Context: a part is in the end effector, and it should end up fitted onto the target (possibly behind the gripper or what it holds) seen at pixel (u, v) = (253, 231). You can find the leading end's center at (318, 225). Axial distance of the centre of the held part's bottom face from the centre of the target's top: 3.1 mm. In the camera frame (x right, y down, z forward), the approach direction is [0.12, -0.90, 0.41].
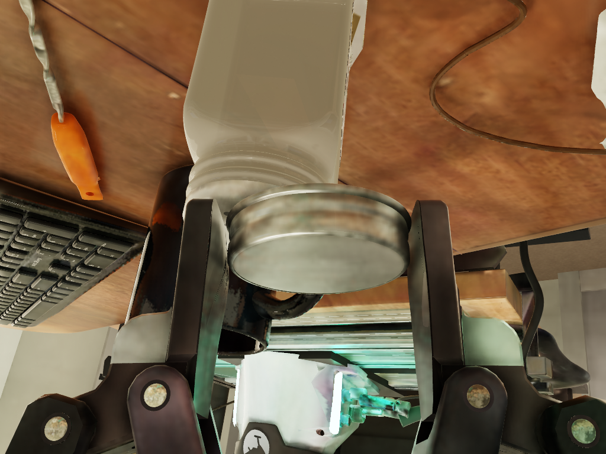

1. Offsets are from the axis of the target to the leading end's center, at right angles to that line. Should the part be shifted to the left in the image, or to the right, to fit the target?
It should be shifted to the left.

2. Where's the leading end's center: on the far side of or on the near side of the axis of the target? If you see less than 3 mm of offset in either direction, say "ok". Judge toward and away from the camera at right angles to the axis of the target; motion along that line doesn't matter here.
near side

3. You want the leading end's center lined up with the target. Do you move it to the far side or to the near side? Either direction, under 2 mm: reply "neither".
far side

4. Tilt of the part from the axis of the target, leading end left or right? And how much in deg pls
6° left

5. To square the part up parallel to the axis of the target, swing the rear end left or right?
left
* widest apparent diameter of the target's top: 144 px
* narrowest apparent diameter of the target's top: 57 px
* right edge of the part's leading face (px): (408, 229)
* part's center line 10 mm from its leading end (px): (318, 263)
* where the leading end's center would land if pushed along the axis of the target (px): (319, 213)
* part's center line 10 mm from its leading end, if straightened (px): (313, 263)
